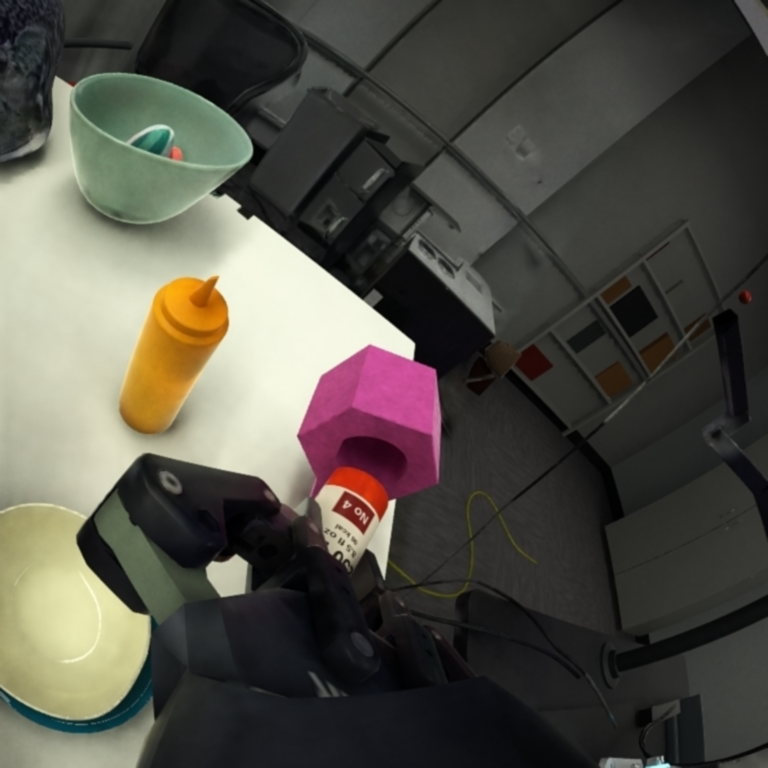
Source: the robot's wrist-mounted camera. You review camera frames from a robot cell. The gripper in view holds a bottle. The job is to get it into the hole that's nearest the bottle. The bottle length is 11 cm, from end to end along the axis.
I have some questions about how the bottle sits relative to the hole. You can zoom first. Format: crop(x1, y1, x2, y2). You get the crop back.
crop(260, 370, 450, 560)
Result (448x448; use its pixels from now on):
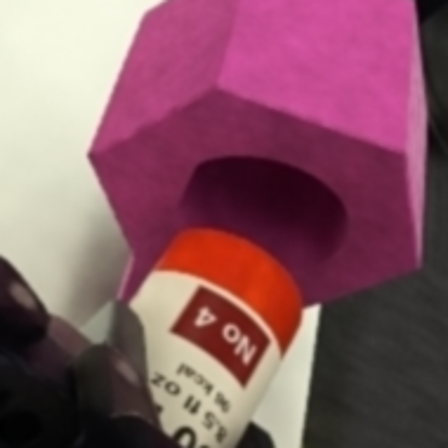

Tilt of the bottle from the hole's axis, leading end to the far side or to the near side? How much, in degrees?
2° to the far side

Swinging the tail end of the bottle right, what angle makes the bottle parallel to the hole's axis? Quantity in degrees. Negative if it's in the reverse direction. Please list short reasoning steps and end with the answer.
Leading end at [235, 278]
30 mm back along its center line: [167, 389]
If it were straight, that would be at [207, 406]
The difference has a component of 43.3 px left
At about 5.36 px/mm, that's 43.3 / 5.36 = 8.1 mm
Its tail end leans asin(8.1 / 30) = 16° that way, so its leading end points right
Answer: 16

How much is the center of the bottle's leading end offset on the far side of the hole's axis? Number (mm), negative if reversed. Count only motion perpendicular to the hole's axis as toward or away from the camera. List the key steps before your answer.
Leading end at [235, 278], hole at [257, 217]
Gap along the axis ≈ 9.3 mm
Pushed straight in, it lands at [242, 243]
Its miss has a component of 28.2 px to the far side
Scale that way ≈ 2.87 px/mm
Offset = 28.2 / 2.87 = 9.8 mm
Answer: 9.8

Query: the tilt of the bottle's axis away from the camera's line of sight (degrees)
55

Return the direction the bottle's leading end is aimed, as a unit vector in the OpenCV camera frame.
[0.38, -0.53, 0.76]

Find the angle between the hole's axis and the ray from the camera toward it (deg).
52

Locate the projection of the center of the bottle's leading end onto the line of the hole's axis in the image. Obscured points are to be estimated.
[249, 254]
